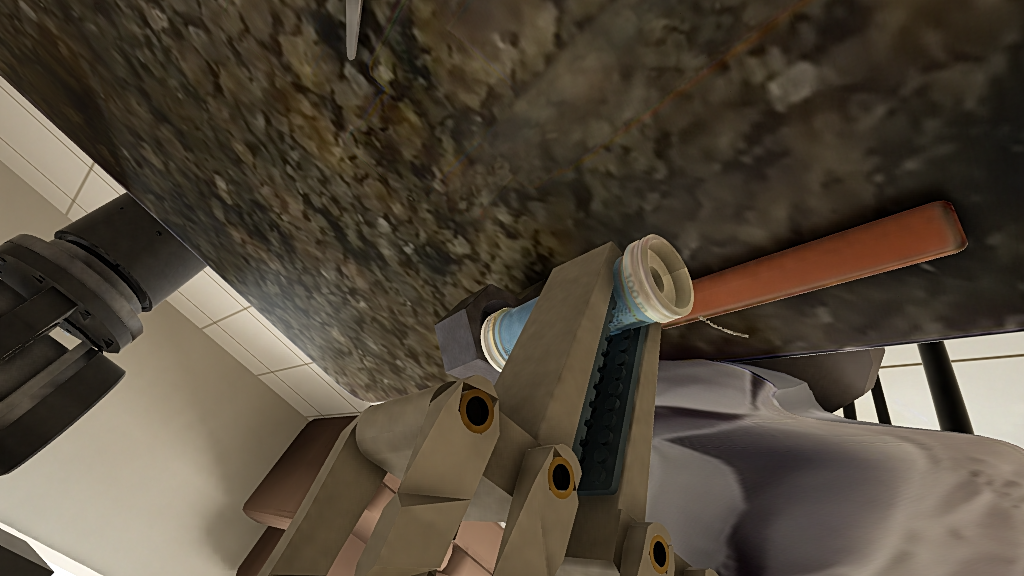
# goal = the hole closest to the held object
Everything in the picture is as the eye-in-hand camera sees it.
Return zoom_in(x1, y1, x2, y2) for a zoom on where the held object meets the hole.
zoom_in(380, 140, 750, 510)
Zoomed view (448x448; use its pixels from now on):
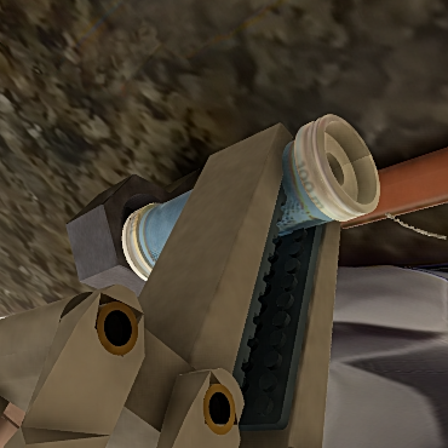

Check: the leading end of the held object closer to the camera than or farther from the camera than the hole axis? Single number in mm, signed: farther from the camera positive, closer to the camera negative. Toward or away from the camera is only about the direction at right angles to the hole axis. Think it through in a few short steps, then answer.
Leading end at x=151, y=246, hole at x=150, y=228
Gap along the axis ≈ 11.8 mm
Pushed straight in, it lands at x=124, y=257
Its miss has a component of 35.4 px closer to the camera
Scale that way ≈ 2.59 px/mm
Offset = 35.4 / 2.59 = 13.7 mm
Answer: -13.7

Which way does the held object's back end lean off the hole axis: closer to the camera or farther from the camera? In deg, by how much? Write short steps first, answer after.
If it were straight, the held object would be seen about 43° from end-on
It's seen about 43° from end-on
Its back end leans 43 - 43 = 0°
Answer: 0 degrees

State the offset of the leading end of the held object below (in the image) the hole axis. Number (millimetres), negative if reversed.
4.6
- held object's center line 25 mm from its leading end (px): x=218, y=218
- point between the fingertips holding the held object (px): x=272, y=185
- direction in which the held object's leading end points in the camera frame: [-0.64, 0.34, 0.68]
